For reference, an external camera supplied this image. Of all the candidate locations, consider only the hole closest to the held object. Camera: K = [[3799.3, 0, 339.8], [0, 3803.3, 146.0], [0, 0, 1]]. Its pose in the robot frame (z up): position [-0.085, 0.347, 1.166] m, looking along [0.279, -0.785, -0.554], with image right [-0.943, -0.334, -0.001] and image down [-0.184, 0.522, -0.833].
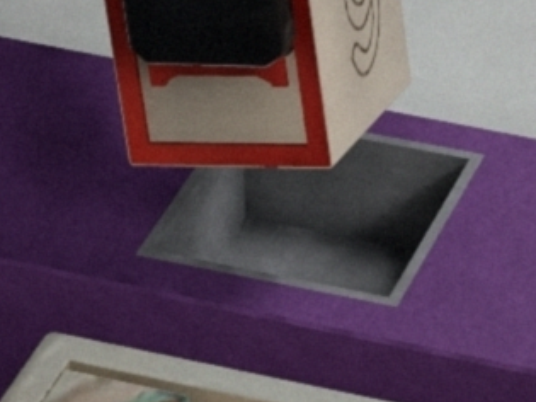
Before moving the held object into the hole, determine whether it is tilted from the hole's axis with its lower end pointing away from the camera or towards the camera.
towards
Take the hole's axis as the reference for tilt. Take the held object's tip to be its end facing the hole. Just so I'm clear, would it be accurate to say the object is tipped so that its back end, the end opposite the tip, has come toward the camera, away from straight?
No
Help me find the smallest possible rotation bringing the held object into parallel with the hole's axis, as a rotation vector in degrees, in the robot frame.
[-9, -11, 0]
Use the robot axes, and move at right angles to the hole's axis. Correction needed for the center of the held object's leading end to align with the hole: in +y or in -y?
-y
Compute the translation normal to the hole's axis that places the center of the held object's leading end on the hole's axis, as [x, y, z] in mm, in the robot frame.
[-2.6, -8.7, 0.0]
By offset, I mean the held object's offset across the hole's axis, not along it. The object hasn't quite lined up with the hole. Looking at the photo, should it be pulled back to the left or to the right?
It should be pulled back to the right.
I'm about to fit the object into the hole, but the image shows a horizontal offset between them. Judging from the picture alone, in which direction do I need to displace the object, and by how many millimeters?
Right, 5 mm.
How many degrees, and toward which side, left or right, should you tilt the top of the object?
7.3 degrees, right
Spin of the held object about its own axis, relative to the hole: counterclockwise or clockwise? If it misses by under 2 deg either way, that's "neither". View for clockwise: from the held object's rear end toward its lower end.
neither
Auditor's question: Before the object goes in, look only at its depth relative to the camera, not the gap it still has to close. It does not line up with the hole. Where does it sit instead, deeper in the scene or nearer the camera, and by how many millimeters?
Nearer the camera, 7 mm
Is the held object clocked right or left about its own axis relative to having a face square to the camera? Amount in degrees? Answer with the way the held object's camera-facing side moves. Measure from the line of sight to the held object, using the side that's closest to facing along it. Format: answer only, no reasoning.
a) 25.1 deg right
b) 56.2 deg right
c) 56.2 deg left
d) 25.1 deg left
d
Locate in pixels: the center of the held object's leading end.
(272, 123)
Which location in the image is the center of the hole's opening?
(313, 203)
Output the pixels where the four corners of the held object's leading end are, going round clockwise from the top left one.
(129, 165), (217, 81), (411, 83), (332, 169)
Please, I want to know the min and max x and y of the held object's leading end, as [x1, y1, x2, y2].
[129, 81, 411, 169]
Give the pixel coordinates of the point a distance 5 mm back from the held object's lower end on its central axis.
(267, 89)
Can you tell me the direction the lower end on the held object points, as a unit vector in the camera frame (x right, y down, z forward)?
[0.13, 0.92, 0.36]
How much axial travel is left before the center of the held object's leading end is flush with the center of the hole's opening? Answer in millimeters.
18 mm
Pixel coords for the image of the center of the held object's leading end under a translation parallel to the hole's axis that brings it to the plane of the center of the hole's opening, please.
(274, 234)
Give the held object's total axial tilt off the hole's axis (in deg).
14.4 deg
